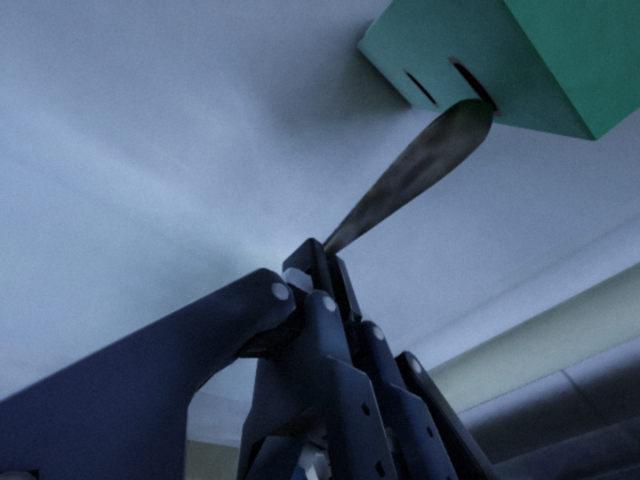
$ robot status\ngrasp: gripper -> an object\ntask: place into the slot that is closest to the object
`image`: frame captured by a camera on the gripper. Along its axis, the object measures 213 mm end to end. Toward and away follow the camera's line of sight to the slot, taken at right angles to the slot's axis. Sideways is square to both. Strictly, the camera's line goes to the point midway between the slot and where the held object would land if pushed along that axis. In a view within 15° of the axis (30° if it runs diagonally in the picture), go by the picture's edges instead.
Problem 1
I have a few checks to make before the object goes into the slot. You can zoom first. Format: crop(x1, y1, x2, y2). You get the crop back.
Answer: crop(320, 0, 590, 270)
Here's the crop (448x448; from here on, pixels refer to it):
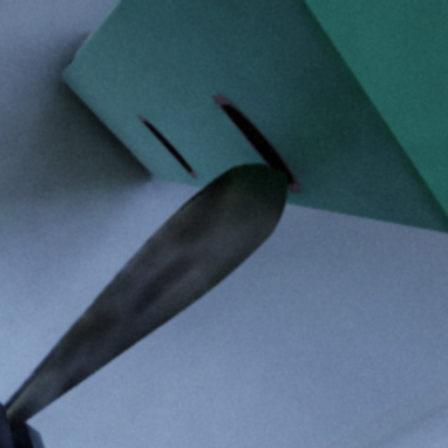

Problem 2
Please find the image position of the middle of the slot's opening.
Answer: (262, 146)

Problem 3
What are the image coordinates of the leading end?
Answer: (283, 175)

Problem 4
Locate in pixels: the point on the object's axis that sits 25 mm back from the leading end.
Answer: (188, 258)

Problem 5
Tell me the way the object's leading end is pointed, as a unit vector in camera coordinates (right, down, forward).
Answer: [0.71, -0.64, -0.30]

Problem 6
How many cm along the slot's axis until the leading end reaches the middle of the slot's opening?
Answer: 0.2 cm

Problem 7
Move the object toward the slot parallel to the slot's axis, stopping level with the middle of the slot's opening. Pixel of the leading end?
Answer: (292, 166)

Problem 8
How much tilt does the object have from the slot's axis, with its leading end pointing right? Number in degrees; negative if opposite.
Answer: 5

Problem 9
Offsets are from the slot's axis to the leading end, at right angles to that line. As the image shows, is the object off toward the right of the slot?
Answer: Yes

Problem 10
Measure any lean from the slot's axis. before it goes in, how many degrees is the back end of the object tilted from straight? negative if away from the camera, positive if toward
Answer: +6°

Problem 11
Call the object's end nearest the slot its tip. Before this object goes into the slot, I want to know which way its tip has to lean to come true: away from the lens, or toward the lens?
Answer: Toward the lens
